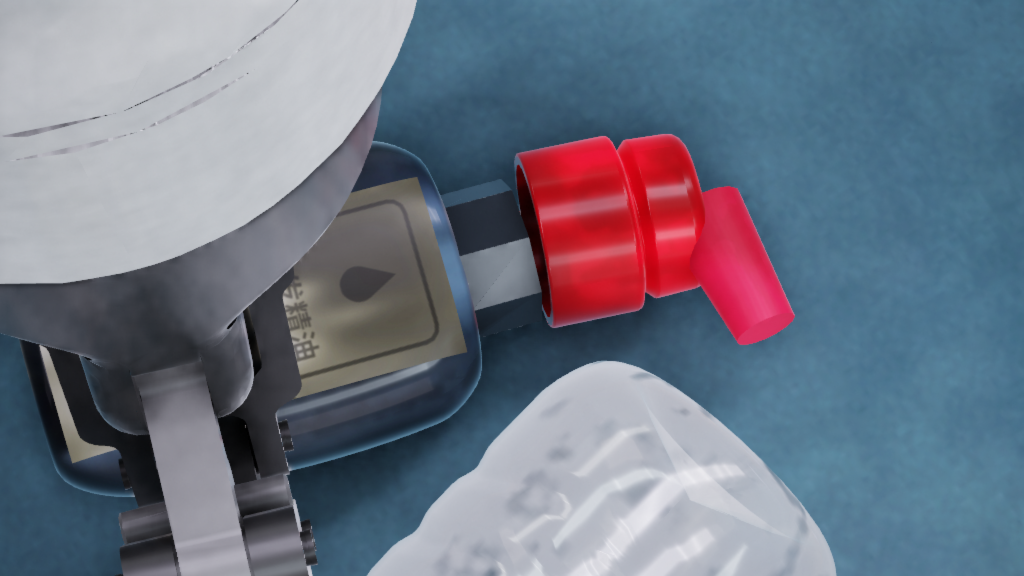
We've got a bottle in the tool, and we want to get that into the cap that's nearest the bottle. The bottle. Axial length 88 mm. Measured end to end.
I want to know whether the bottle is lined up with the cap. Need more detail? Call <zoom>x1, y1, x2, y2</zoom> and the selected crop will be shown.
<zoom>250, 30, 680, 460</zoom>
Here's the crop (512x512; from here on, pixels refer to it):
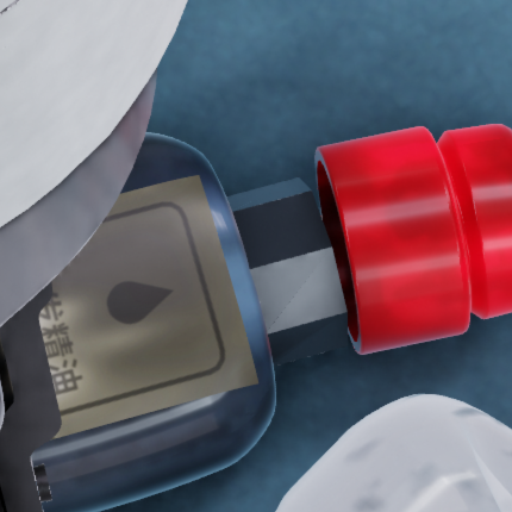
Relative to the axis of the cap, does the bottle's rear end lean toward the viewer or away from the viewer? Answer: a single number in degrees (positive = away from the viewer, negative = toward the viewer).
-3
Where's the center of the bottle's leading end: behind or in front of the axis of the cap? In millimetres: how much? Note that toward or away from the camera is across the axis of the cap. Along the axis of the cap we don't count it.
behind, 1.6 mm
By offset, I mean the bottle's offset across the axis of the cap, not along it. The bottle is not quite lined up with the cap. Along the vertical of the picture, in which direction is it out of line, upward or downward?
Downward
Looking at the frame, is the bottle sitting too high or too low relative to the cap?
Too low
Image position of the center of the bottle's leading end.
(323,261)
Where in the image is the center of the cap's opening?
(337,251)
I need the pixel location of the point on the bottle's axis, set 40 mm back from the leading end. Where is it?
(62,332)
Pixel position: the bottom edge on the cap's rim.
(356,343)
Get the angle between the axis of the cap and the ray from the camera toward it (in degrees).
84 degrees
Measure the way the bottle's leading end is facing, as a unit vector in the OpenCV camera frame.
[0.96, -0.26, 0.13]
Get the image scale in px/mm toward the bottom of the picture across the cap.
6.8
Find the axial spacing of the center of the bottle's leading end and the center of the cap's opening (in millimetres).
2.2 mm
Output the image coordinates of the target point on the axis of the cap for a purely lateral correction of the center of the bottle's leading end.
(323,254)
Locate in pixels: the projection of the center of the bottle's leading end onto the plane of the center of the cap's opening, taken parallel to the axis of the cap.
(338,258)
